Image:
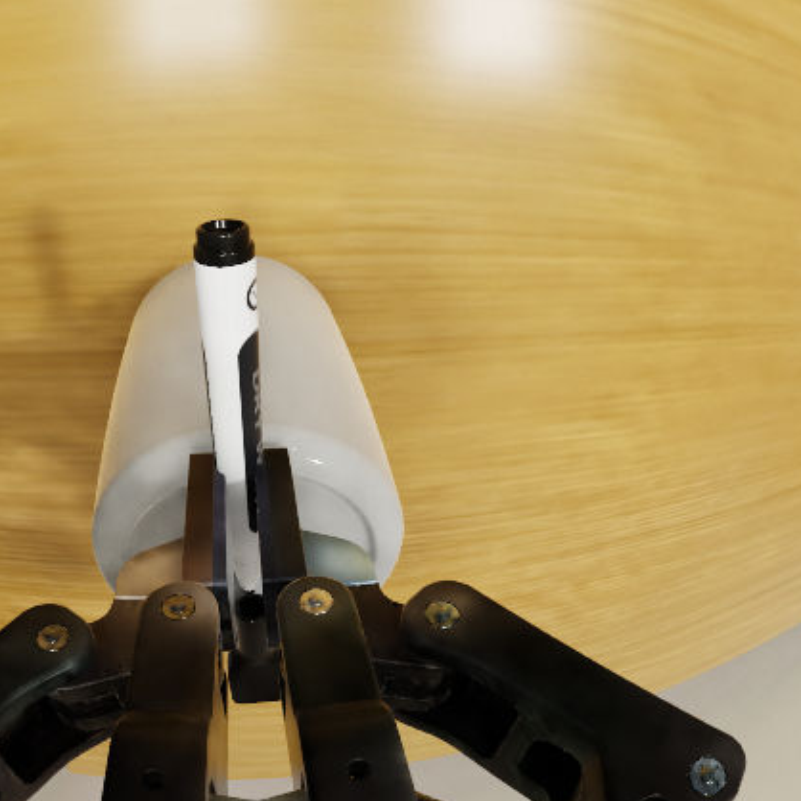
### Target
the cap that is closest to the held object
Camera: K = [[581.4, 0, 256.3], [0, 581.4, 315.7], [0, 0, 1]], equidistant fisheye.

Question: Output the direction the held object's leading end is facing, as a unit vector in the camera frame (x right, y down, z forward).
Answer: [0.04, 0.90, 0.44]

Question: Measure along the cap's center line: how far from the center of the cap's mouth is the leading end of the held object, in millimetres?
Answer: 3 mm

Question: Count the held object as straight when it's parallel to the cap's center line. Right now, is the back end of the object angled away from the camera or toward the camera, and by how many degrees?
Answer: Toward the camera, 2 degrees

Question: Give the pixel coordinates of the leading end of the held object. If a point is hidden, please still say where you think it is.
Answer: (249, 594)

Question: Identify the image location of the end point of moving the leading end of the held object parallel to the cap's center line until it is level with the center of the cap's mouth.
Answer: (250, 601)

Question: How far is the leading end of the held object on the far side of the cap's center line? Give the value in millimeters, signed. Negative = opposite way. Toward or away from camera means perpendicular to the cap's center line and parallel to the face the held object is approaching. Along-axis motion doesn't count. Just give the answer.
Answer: 2

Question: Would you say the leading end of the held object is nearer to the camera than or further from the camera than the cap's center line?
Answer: further

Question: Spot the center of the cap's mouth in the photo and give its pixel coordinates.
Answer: (252, 607)
